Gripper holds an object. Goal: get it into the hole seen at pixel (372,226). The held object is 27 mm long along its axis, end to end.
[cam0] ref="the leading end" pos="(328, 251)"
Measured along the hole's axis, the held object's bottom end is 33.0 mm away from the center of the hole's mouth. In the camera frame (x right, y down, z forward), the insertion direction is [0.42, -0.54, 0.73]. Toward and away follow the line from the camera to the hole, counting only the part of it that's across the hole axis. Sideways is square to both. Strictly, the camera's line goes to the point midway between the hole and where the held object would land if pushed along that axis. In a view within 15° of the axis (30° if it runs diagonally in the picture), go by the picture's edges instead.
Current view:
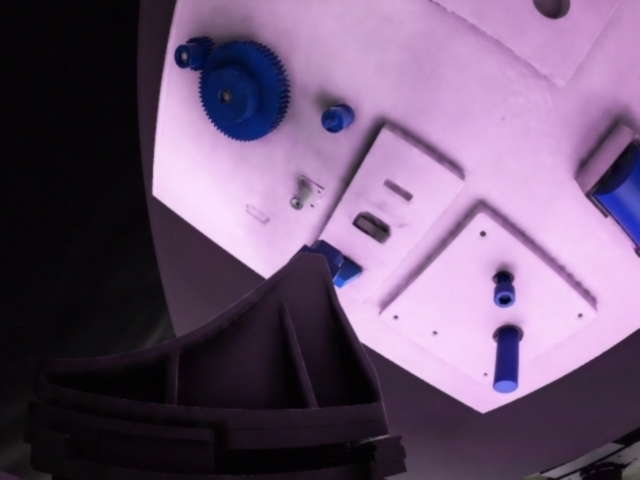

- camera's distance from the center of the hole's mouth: 18.7 cm
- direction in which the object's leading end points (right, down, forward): [0.46, -0.51, 0.73]
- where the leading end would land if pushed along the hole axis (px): (351, 219)
